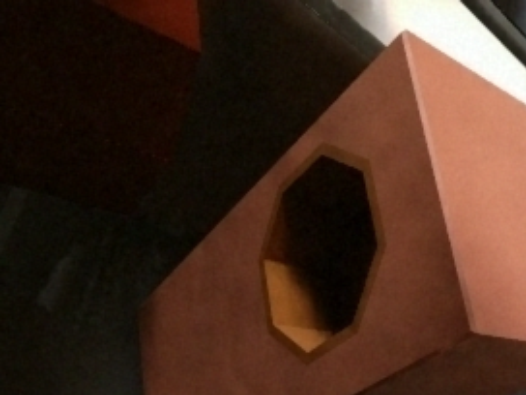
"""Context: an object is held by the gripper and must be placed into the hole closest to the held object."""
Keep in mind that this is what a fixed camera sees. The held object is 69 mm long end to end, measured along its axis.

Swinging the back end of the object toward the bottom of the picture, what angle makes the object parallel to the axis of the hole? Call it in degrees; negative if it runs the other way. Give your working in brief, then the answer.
Leading end at [148, 91]
10 mm back along its center line: [54, 55]
If it were straight, that would be at [54, 56]
The difference has a component of 0.9 px toward the top of the picture
At about 9.2 px/mm, that's 0.9 / 9.2 = 0.1 mm
Its back end leans asin(0.1 / 10) = 1° that way, so its leading end points toward the bottom of the picture
So: 1

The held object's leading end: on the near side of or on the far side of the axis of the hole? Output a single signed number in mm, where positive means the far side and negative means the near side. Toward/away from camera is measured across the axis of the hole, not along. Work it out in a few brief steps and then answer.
Leading end at [148, 91], hole at [314, 253]
Gap along the axis ≈ 30.3 mm
Pushed straight in, it lands at [348, 165]
Its miss has a component of 12.4 px to the near side
Scale that way ≈ 3.4 px/mm
Offset = 12.4 / 3.4 = 3.6 mm
So: -3.6

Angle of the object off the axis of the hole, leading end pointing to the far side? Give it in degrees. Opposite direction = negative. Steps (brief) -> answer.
Leading end at [148, 91]
10 mm back along its center line: [54, 55]
If it were straight, that would be at [54, 56]
The difference has a component of 0.2 px to the far side
At about 2.32 px/mm, that's 0.2 / 2.32 = 0.1 mm
Its back end leans asin(0.1 / 10) = 1° that way, so its leading end points to the near side
So: -1
